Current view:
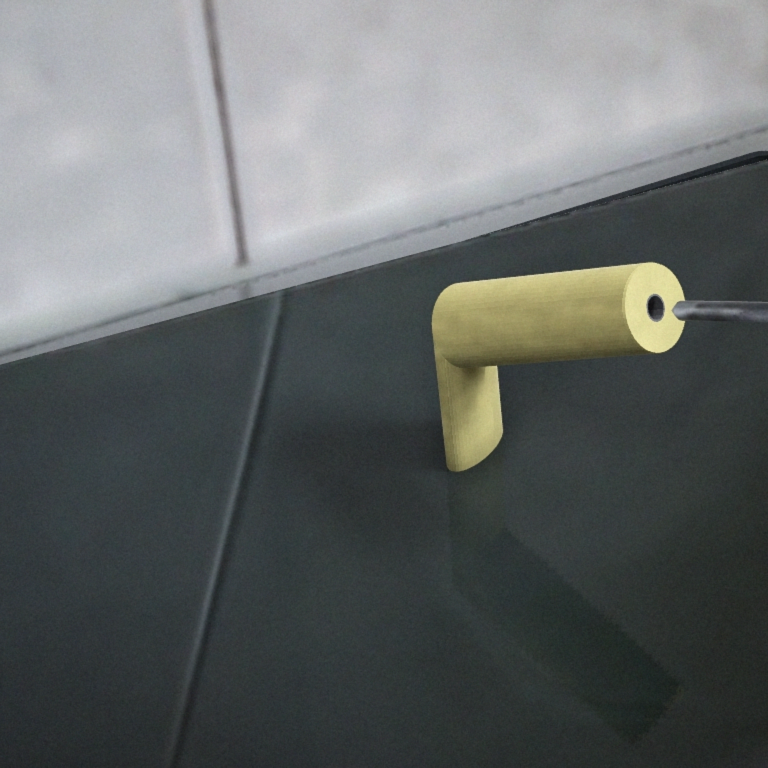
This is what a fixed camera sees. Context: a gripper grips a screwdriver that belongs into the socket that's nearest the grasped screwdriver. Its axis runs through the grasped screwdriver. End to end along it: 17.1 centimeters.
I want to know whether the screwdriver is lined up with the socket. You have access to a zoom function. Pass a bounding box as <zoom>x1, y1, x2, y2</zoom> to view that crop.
<zoom>518, 230, 768, 480</zoom>
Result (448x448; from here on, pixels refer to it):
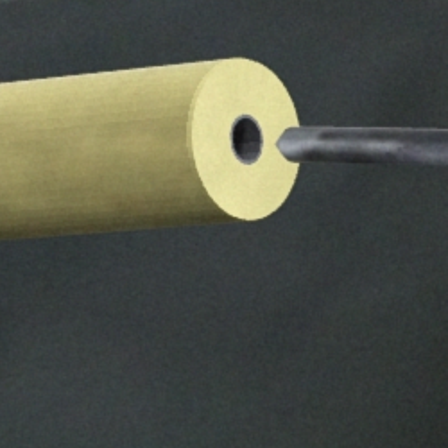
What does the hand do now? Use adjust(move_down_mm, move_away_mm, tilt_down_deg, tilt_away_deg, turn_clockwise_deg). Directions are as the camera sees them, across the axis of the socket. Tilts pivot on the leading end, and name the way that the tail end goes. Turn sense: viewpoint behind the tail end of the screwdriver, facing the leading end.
adjust(-0.8, 7.4, -4, 9, 0)
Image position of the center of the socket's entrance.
(246, 139)
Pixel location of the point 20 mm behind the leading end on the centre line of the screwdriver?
(399, 144)
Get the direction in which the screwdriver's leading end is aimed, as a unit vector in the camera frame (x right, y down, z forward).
[-0.56, -0.02, 0.83]
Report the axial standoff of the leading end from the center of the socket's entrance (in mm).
10.6 mm
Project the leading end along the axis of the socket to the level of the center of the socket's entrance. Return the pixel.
(201, 150)
